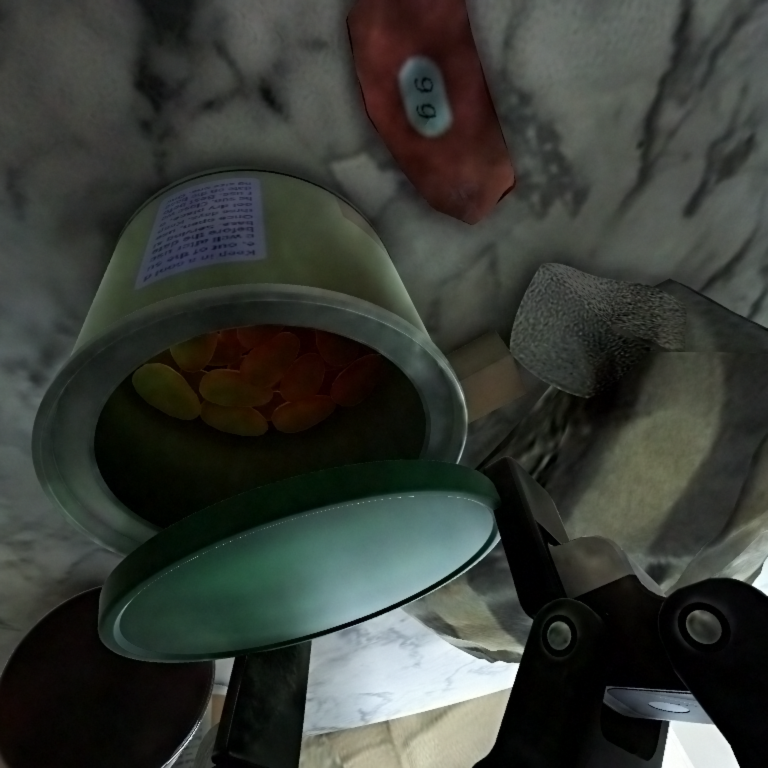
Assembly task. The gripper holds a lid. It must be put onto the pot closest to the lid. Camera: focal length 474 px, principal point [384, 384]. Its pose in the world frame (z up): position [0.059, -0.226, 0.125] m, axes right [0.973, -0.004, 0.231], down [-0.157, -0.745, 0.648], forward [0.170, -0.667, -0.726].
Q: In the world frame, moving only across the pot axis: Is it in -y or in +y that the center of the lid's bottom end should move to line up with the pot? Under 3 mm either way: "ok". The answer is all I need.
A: +y
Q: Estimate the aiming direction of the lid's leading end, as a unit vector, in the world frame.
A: [-0.07, 0.17, -0.98]
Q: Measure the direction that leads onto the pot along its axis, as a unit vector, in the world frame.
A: [0.00, 0.00, -1.00]
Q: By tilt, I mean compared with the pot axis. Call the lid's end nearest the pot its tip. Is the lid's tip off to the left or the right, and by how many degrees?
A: The left, 4°
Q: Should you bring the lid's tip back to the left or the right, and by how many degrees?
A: The right, 4°
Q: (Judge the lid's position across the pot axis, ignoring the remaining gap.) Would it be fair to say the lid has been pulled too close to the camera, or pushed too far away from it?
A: pushed
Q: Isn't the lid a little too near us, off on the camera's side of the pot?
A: No
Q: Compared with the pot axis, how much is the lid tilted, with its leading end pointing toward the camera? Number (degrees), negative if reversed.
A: +9
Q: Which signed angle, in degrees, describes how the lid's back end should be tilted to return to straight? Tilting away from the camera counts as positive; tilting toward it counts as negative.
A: -9°
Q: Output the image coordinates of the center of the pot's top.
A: [276, 471]
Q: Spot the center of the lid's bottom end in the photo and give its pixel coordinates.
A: [320, 564]
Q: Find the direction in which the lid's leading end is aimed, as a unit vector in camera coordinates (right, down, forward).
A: [-0.29, -0.75, 0.59]
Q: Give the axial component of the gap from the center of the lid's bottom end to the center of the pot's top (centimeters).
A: 0.95 cm
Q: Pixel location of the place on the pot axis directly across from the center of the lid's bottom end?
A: [279, 508]
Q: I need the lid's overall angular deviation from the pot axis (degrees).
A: 10 degrees
